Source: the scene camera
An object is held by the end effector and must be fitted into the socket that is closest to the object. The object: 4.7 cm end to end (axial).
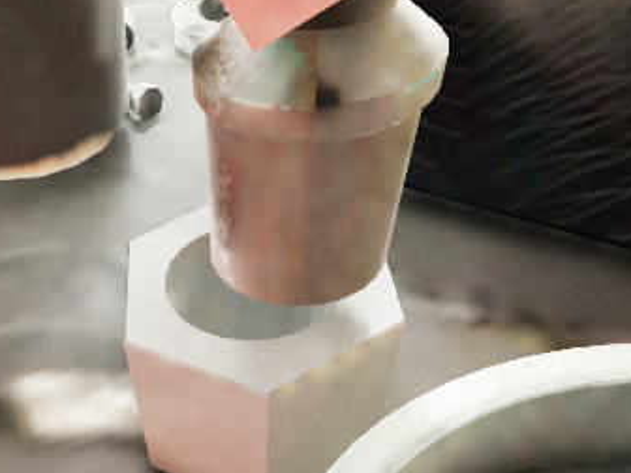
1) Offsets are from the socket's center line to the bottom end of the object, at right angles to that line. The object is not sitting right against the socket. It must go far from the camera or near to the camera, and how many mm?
Far from the camera, by 6.7 mm.
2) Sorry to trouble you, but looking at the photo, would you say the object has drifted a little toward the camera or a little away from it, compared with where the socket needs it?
toward
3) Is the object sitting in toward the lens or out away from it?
in
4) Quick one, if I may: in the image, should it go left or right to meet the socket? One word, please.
left
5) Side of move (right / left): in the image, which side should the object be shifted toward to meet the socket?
Left
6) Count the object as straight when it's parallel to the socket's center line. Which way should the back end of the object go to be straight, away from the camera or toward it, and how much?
Toward the camera, 2 degrees.
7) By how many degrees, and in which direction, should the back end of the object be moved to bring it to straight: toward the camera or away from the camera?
2°, toward the camera
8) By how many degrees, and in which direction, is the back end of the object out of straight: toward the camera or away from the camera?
2°, away from the camera
